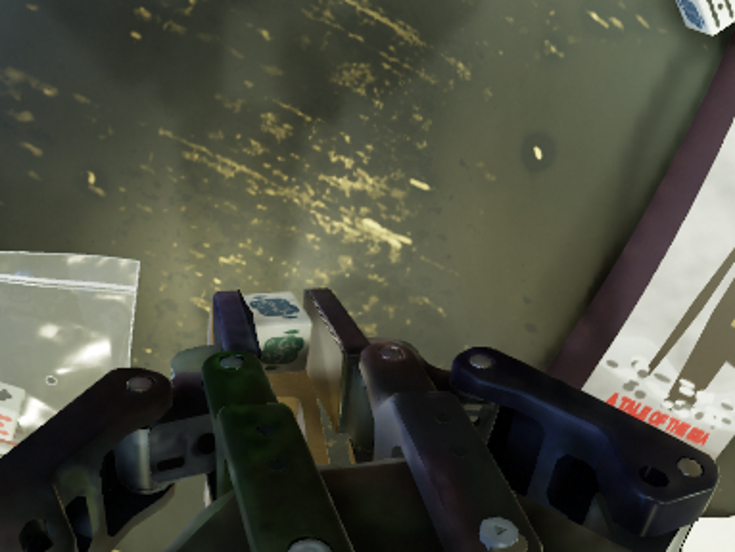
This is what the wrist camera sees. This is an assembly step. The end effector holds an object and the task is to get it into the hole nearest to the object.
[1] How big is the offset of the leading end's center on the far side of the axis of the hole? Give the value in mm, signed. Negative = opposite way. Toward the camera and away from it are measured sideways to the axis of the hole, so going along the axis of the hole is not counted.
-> 4.3

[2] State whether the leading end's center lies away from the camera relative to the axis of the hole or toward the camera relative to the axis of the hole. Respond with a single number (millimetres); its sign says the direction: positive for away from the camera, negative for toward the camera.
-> 4.3

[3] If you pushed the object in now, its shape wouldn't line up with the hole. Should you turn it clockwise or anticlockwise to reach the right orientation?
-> Turn it clockwise.

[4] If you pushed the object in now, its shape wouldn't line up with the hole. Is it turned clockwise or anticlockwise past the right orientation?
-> It's turned anticlockwise past it.

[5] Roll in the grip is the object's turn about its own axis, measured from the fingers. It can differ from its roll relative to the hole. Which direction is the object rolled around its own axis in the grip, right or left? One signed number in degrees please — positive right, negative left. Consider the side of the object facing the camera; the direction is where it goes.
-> 8

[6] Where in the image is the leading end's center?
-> x=268, y=358

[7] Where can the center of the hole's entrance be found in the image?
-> x=267, y=419

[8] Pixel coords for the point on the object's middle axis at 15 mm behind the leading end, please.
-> x=274, y=309

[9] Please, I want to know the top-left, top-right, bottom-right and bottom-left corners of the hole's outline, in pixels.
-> x=229, y=394, x=300, y=397, x=308, y=445, x=231, y=442

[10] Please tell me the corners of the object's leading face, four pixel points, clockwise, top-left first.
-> x=231, y=344, x=287, y=339, x=307, y=373, x=247, y=379

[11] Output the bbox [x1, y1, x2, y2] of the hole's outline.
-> [229, 394, 308, 445]

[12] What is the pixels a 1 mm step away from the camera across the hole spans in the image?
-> 2.3

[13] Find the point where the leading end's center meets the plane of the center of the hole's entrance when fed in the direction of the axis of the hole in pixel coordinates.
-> x=261, y=408

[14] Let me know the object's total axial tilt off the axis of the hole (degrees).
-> 0 degrees
